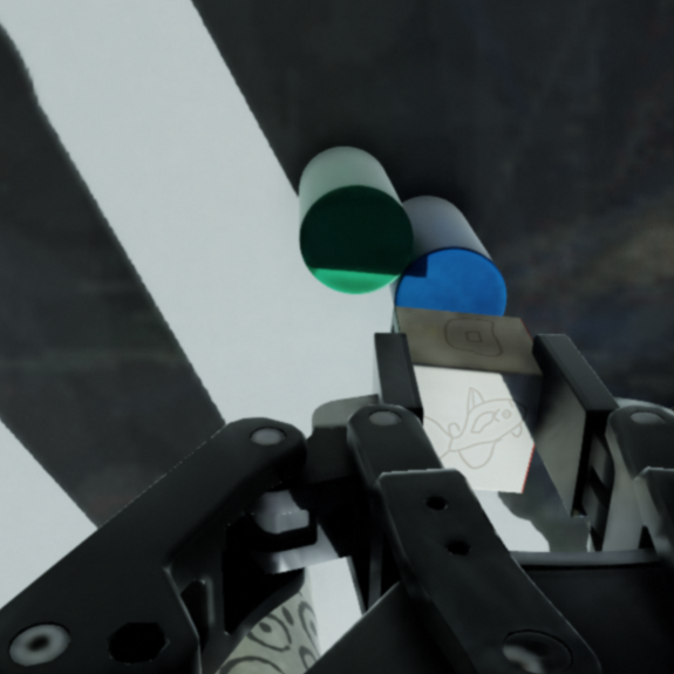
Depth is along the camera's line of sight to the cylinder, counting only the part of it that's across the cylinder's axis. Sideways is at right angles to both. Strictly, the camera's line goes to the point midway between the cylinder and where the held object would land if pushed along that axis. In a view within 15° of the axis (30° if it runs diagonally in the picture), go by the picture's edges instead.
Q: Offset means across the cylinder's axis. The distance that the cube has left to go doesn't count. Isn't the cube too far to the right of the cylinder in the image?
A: No
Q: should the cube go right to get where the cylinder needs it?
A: yes
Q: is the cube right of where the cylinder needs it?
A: no
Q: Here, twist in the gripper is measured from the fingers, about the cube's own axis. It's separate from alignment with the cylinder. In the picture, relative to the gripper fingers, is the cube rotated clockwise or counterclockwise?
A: It's rotated clockwise.
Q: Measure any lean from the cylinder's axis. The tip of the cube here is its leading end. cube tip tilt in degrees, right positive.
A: 2
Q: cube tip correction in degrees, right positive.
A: -2
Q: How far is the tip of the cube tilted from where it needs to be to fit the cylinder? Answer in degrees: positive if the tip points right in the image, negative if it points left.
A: +2°
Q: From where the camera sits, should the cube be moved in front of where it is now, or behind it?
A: in front
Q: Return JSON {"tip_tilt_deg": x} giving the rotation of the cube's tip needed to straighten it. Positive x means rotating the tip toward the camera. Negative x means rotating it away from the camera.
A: {"tip_tilt_deg": -3}
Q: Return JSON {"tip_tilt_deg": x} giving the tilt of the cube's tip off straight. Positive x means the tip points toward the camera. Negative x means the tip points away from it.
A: {"tip_tilt_deg": 3}
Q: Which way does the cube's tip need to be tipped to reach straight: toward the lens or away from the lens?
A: Away from the lens, by 3°.
